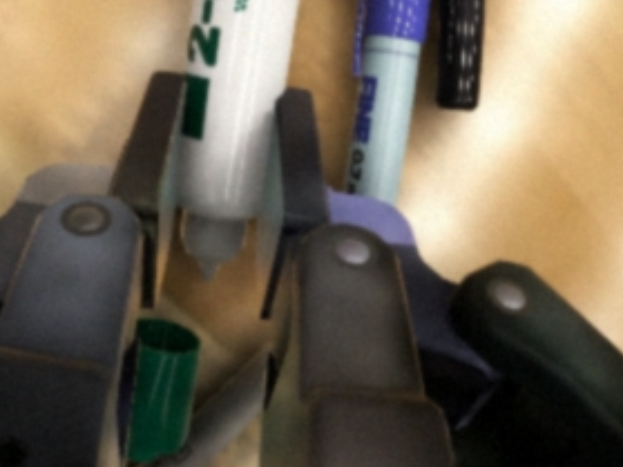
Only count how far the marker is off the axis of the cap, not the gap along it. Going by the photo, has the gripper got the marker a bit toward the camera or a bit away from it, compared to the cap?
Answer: A bit away from the camera, 3.3 mm.

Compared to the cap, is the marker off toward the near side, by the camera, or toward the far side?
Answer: Toward the far side, 3.3 mm.

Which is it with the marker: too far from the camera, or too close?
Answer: Too far from the camera, 3.3 mm.

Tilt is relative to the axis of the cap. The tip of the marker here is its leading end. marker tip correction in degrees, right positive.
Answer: -5.3

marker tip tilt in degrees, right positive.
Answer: 5.3

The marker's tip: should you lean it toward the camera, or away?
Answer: toward

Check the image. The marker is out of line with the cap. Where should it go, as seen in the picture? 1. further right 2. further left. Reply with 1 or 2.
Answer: 2

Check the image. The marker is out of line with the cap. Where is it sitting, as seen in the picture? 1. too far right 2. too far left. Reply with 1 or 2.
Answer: 1
